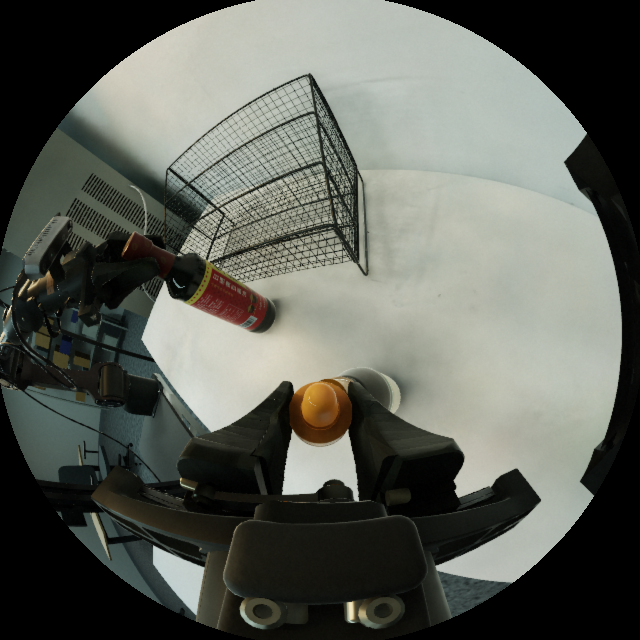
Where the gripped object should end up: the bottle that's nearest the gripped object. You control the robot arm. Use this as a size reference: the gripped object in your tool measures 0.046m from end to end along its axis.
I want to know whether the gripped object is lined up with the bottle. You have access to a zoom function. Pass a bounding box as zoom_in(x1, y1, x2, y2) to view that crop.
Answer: zoom_in(210, 320, 390, 500)
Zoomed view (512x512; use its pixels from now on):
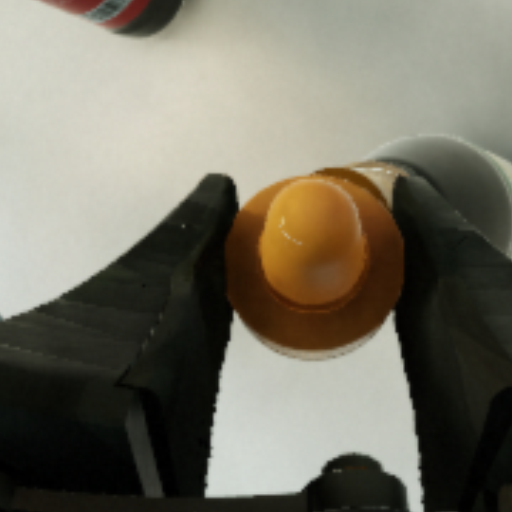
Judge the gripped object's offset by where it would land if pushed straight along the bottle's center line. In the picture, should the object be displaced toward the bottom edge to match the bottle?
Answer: No
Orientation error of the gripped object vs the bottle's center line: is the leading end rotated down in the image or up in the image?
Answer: Down
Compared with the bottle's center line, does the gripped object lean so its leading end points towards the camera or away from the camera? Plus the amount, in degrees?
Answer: 26.8° away
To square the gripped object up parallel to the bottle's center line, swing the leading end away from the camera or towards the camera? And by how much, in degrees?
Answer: 26.8° towards
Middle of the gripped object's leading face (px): [313, 280]
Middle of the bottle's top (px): [333, 227]
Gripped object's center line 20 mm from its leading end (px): [313, 258]
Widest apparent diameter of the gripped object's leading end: 165 px
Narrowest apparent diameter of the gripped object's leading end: 157 px
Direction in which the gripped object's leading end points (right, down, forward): [0.00, 0.58, 0.82]
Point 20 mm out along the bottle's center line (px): [287, 228]
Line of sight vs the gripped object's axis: 10.3°
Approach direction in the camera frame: [0.43, 0.31, 0.85]
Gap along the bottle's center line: 11.6 mm
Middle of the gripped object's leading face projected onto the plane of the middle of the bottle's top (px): [338, 275]
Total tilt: 29.5°
